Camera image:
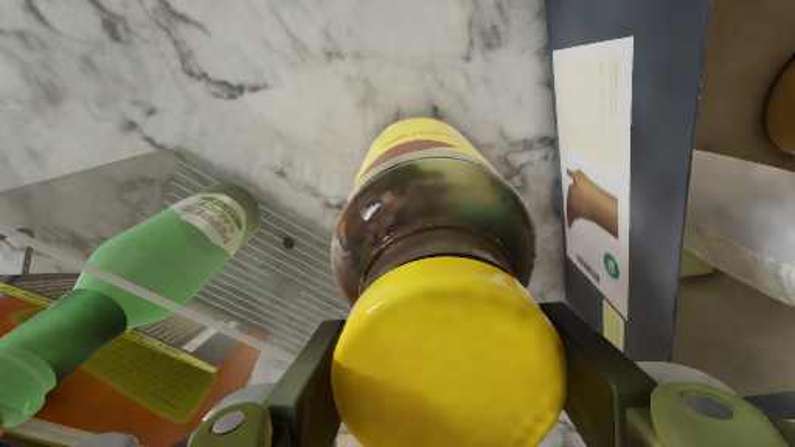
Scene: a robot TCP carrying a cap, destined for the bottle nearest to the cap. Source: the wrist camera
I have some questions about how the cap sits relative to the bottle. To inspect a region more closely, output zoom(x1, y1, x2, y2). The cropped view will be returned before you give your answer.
zoom(240, 97, 590, 447)
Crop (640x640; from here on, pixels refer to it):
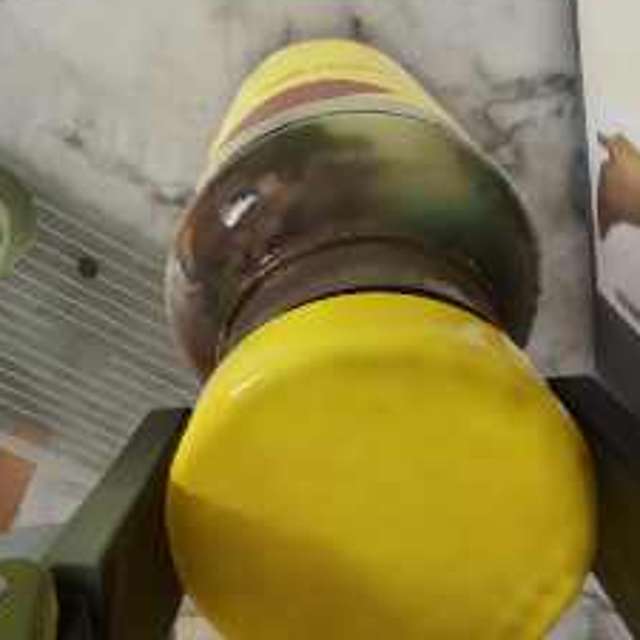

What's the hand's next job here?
Tilt the cap's tail end 10.3° away from the viewer, pivoting on its leading end. Move the cap 3.1 mm toward the viewer. Then push it straight on.
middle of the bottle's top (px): (368, 417)
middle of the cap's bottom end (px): (370, 464)
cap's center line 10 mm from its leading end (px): (376, 512)
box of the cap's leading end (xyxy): [187, 293, 561, 609]
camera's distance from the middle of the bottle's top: 9.7 cm
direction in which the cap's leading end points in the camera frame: [0.05, -0.26, 0.96]
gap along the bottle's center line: 6.5 mm
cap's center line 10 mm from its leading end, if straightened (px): (378, 522)
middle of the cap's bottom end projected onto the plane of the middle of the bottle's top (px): (365, 432)
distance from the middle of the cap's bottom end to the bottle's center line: 3.3 mm
